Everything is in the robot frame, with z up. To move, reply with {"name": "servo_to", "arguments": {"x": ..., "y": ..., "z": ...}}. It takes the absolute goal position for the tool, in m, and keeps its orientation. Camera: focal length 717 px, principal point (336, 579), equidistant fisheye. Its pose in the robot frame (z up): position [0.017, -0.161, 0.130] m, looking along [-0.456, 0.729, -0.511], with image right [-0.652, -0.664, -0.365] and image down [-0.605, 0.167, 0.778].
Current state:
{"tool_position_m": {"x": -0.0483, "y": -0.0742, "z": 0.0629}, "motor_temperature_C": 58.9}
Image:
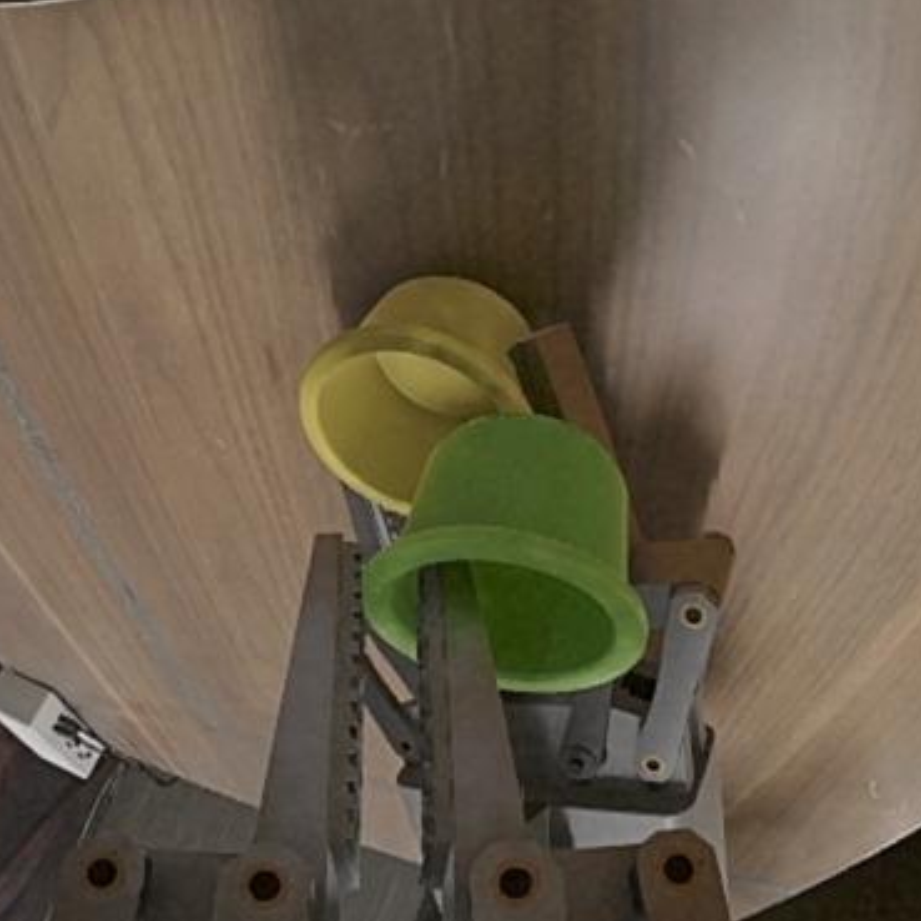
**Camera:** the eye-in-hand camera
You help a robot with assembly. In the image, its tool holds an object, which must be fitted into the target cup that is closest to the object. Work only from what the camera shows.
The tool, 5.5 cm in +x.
{"name": "servo_to", "arguments": {"x": 0.0067, "y": -0.0742, "z": 0.0629}}
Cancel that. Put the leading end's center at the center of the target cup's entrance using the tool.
{"name": "servo_to", "arguments": {"x": -0.0355, "y": -0.0499, "z": 0.0537}}
